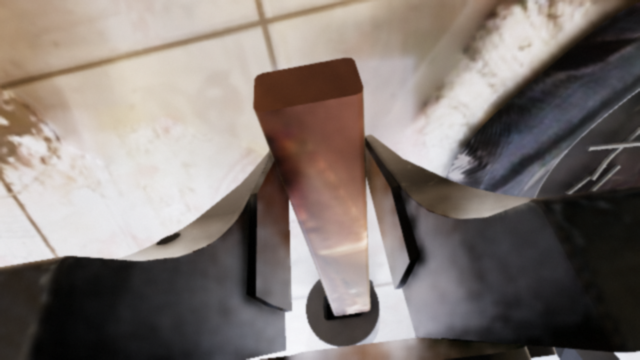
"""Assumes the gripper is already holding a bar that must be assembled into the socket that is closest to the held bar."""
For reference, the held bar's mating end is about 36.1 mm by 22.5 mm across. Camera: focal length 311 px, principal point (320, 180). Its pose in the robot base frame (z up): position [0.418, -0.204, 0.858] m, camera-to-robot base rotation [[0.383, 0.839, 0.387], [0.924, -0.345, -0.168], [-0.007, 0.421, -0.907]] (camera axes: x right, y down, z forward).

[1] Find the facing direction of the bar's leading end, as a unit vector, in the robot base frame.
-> [0.86, -0.21, -0.46]
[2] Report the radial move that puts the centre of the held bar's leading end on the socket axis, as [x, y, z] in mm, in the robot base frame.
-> [-0.7, -8.7, 2.3]
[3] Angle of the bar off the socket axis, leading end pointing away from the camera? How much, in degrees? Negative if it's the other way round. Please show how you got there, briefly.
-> If it were straight, the bar would be seen about 17° from end-on
It's seen about 16° from end-on
Its back end leans 17 - 16 = 1° toward the camera, so its leading end points away from the camera
Final answer: 1
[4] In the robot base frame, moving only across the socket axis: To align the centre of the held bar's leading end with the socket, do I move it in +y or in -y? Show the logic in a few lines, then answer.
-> Move right ≈ -9.0 mm, along [0.13, 0.98, -0.17]
Move away from the camera ≈ -0.9 mm, along [-0.47, -0.09, -0.88]
y: -9.0 × 0.98 + -0.9 × -0.09 = -8.7 mm
Final answer: -y
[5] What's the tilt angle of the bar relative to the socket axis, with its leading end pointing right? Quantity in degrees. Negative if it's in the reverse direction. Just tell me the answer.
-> -1
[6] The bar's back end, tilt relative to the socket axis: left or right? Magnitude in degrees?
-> right, 1°
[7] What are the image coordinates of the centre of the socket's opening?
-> (341, 305)
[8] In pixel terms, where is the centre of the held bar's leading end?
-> (350, 301)
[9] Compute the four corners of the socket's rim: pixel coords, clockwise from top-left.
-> (322, 296), (358, 291), (362, 316), (324, 320)
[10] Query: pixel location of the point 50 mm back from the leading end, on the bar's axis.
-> (346, 284)
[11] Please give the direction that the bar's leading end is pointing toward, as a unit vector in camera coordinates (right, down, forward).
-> [0.14, 0.60, 0.79]
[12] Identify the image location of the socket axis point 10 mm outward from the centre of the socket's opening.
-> (340, 302)
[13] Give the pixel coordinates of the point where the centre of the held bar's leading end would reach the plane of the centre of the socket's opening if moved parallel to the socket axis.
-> (350, 302)
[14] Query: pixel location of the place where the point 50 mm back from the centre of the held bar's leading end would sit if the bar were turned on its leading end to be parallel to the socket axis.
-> (345, 283)
